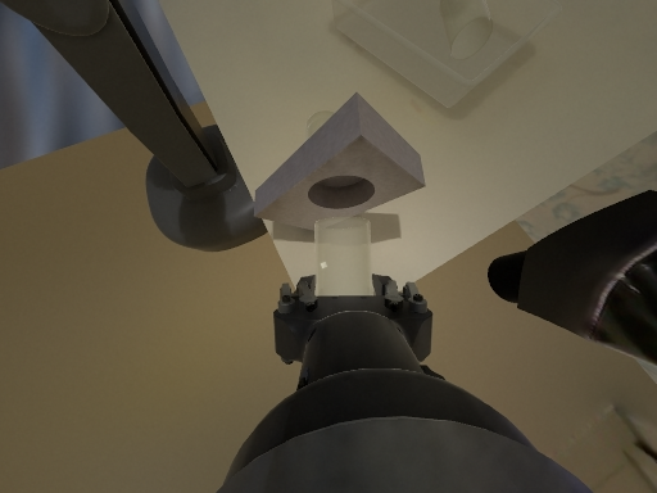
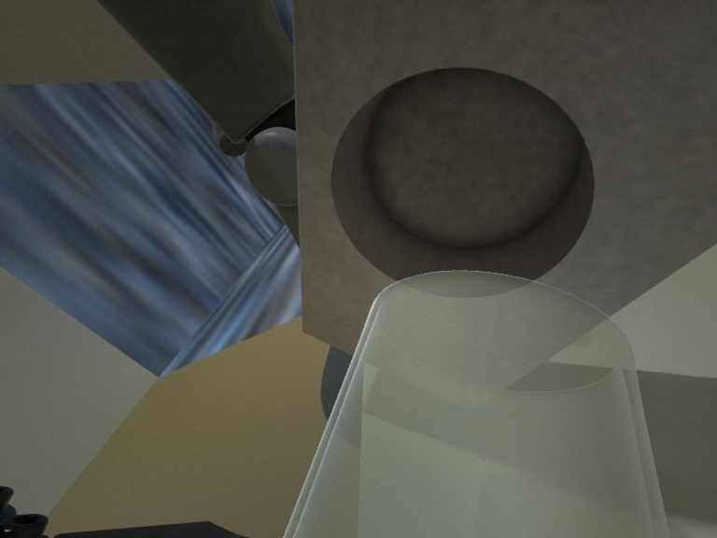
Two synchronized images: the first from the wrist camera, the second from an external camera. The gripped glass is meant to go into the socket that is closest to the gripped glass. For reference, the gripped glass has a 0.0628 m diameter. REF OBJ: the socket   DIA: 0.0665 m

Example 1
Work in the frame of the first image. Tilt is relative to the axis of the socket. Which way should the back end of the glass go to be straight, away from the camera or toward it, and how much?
Toward the camera, 7 degrees.
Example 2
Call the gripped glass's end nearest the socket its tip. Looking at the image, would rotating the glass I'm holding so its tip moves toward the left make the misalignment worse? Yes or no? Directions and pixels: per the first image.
No
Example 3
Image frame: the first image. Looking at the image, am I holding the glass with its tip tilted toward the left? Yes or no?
No
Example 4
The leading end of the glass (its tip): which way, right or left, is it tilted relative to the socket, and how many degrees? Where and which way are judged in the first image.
Right, 2°
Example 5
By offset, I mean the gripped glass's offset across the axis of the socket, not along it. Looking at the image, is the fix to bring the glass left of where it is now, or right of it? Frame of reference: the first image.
The fix is to bring it right.
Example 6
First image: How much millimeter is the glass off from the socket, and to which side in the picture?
1.0 mm to the left
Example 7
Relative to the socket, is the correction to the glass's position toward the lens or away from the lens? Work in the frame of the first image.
Toward the lens
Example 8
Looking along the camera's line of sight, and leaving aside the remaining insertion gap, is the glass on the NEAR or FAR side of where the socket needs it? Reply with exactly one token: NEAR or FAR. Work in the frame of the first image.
FAR
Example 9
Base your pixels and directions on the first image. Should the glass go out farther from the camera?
No
